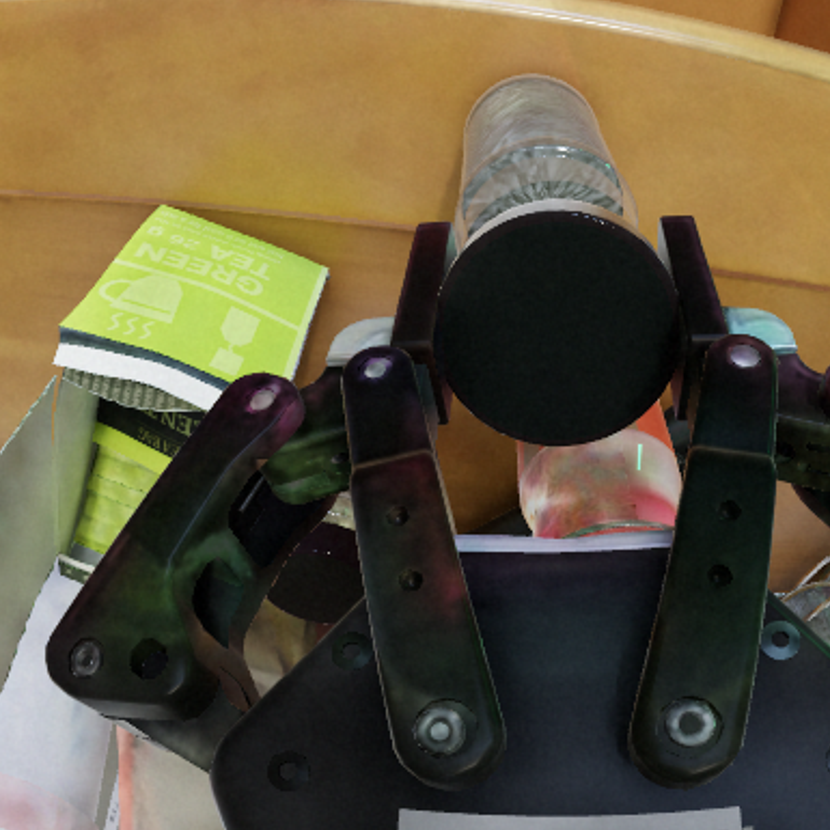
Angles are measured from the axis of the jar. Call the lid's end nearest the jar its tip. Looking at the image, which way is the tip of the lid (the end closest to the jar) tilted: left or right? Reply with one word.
right
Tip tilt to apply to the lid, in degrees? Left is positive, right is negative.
+3°
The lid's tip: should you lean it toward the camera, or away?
toward
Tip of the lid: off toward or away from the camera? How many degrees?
Away, 16°
